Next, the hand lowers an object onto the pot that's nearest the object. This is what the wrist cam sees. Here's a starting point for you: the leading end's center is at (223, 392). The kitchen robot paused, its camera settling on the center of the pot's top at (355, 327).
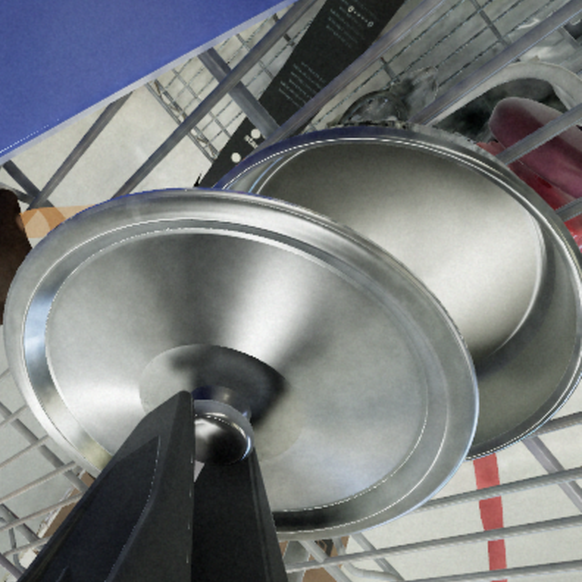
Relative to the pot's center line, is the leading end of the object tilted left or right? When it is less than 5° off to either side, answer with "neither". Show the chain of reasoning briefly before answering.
Leading end at (223, 392)
10 mm back along its center line: (212, 428)
If it were straight, that would be at (204, 425)
The difference has a component of 8.6 px right
At about 4.94 px/mm, that's 8.6 / 4.94 = 1.7 mm
Its tail end leans asin(1.7 / 10) = 10° that way, so its leading end points left
Final answer: left
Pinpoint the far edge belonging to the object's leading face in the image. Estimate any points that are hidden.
(186, 494)
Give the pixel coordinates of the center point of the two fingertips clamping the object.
(200, 432)
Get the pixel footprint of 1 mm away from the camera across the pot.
3.2
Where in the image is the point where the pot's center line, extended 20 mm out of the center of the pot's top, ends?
(337, 377)
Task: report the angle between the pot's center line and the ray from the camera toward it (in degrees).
37
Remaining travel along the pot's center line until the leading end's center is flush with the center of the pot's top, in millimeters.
34.6 mm
